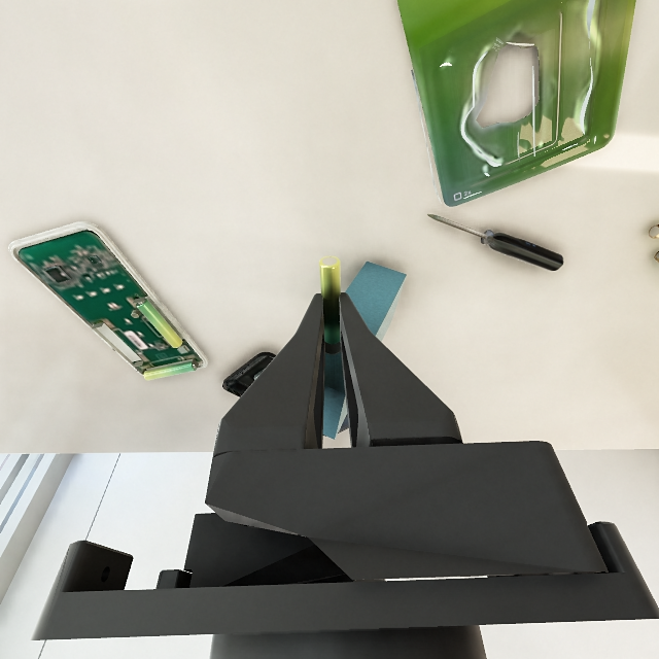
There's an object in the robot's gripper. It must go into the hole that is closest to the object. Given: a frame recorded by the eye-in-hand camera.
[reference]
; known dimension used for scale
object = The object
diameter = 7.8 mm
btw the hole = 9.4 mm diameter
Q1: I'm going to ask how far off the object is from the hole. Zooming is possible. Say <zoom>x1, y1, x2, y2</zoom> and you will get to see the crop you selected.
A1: <zoom>290, 270, 400, 380</zoom>
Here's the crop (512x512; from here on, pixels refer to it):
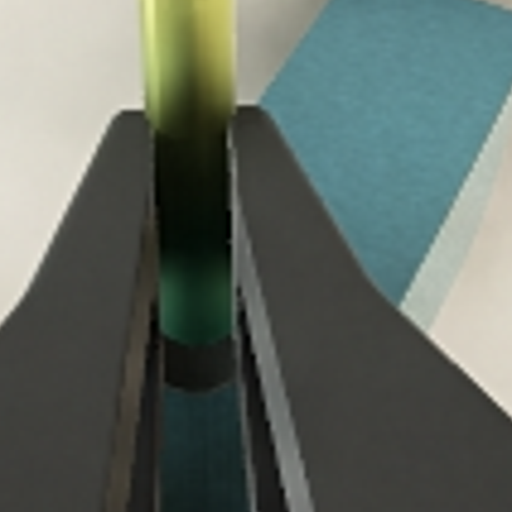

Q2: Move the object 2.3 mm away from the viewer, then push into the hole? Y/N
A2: No. That move goes the wrong way. Tilt the object's tail end 8° to the right, pivoting on its leading end. Shift the object 2.3 mm toward the viewer. Then guide it straight in.
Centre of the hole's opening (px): (191, 353)
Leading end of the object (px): (197, 325)
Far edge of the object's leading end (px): (202, 296)
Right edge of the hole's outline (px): (240, 361)
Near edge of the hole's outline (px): (185, 390)
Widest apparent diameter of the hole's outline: 98 px
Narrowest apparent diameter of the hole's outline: 71 px
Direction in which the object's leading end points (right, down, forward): [0.03, 0.72, 0.70]
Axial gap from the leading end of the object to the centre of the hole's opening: 1.7 mm
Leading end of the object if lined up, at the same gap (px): (193, 341)
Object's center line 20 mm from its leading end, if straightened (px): (223, 170)
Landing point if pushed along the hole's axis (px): (195, 336)
